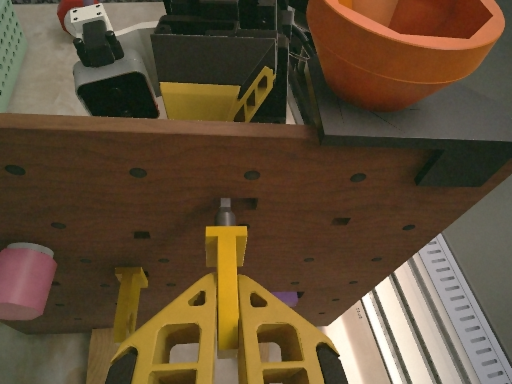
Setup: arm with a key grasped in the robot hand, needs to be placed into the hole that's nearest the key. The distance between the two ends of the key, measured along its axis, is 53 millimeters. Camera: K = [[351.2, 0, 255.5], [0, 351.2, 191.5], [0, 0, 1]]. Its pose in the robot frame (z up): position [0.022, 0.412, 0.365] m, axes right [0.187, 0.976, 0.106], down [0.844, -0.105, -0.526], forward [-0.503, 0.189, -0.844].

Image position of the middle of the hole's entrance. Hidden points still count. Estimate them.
(235, 203)
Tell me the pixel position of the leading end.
(224, 209)
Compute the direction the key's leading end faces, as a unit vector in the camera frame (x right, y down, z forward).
[-0.07, -0.80, 0.60]
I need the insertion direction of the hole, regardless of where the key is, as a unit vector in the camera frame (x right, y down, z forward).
[-0.05, -0.84, 0.54]
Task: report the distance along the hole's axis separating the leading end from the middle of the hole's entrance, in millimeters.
4.6 mm
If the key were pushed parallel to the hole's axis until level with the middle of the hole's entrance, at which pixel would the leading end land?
(224, 199)
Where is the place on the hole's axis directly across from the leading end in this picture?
(235, 213)
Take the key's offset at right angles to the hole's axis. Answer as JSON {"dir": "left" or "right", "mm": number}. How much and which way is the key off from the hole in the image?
{"dir": "left", "mm": 4.3}
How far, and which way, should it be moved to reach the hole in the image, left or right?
4.3 mm right
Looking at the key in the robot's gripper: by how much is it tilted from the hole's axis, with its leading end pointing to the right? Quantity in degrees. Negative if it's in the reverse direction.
-1.0
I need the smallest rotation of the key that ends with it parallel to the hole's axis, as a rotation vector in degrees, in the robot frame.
[1, 4, -1]
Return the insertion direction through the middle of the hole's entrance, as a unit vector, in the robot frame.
[-0.99, 0.14, -0.02]
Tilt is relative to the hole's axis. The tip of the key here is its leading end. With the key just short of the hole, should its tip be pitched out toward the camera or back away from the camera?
Out toward the camera
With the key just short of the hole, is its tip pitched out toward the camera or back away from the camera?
Back away from the camera
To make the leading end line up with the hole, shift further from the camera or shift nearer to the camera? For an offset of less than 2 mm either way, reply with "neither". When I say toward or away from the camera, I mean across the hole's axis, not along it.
Further
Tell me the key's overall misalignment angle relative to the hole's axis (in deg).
3.9 deg
